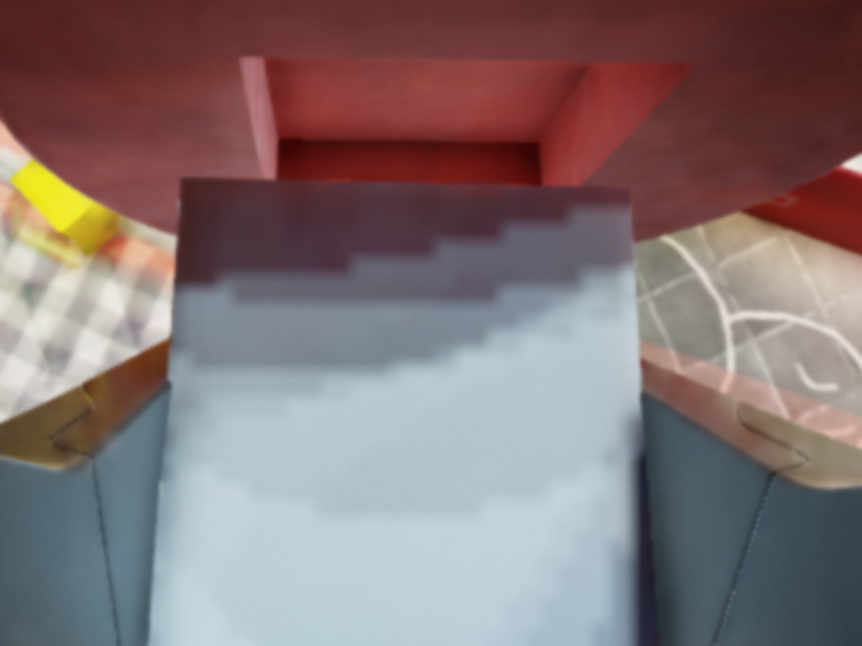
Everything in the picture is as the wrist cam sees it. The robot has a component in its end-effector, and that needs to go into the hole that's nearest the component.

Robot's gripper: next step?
Tilt the component's tail end 6° to the near side, pivoting on its leading end. Shift the component 8 mm right and 3 mm to the near side. Then slide it straight in.
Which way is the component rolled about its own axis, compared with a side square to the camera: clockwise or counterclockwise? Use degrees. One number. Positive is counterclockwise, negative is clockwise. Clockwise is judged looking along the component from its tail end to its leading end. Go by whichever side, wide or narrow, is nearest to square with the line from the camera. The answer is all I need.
-5
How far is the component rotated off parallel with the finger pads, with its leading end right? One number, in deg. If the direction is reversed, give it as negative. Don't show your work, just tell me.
0
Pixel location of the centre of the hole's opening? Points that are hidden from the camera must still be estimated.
(429, 161)
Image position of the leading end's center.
(383, 233)
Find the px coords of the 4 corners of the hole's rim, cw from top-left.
(234, 57), (700, 61), (544, 223), (273, 218)
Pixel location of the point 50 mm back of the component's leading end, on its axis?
(380, 532)
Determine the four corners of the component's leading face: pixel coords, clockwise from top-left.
(175, 176), (633, 185), (505, 266), (238, 260)
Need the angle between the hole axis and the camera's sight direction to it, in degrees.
65°
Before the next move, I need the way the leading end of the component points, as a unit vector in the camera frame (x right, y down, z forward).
[0.03, -0.99, 0.17]
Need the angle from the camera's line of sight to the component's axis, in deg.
77°
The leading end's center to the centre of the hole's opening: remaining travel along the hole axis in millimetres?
12 mm
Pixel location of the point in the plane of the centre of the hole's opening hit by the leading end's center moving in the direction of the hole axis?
(382, 169)
